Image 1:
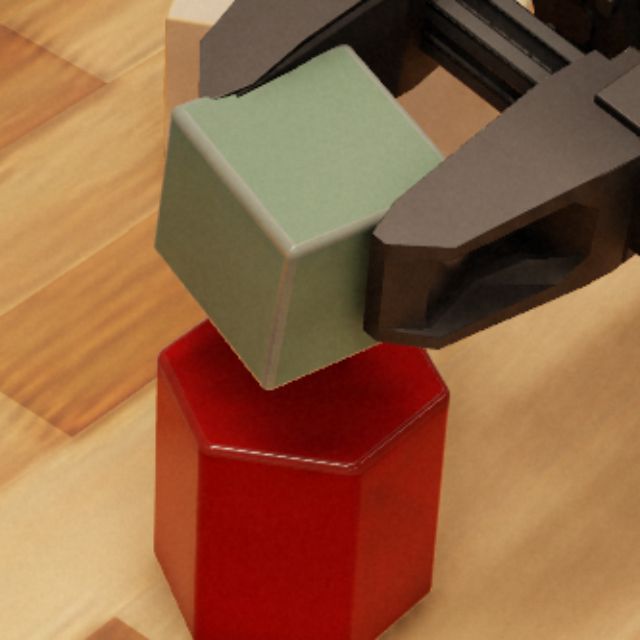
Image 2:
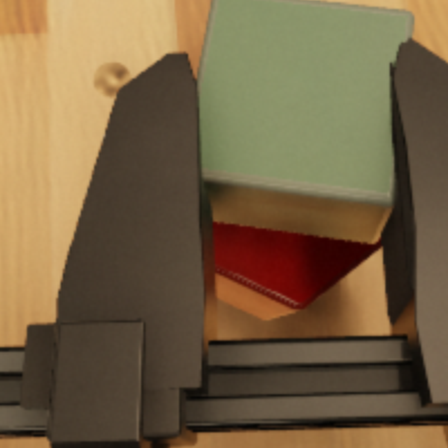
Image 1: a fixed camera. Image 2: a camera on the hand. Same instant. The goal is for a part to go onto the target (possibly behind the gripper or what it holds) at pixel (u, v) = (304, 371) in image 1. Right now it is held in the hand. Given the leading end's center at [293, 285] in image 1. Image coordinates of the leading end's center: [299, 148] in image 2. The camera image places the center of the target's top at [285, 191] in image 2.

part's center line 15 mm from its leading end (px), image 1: [308, 212]
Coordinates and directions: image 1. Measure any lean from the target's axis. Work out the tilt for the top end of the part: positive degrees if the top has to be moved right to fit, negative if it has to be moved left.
-6.0°
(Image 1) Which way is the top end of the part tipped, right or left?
It's tipped right.
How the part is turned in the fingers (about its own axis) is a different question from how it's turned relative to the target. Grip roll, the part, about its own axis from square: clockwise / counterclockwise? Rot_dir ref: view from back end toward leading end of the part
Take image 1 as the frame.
clockwise
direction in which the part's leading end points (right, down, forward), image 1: [-0.14, 0.64, 0.75]
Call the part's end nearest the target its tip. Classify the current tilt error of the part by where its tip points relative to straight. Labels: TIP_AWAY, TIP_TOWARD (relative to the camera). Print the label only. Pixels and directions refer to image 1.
TIP_AWAY
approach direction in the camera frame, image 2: [-0.14, 0.34, 0.93]
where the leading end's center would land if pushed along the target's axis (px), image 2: [282, 173]
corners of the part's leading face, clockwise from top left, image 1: [148, 248], [320, 180], [438, 321], [264, 396]
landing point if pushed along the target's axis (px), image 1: [289, 383]
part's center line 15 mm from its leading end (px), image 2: [298, 119]
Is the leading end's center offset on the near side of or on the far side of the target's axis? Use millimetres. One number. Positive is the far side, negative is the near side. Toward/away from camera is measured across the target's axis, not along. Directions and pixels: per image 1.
-2.8
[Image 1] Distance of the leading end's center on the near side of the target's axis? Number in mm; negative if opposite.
+2.8
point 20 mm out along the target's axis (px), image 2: [304, 165]
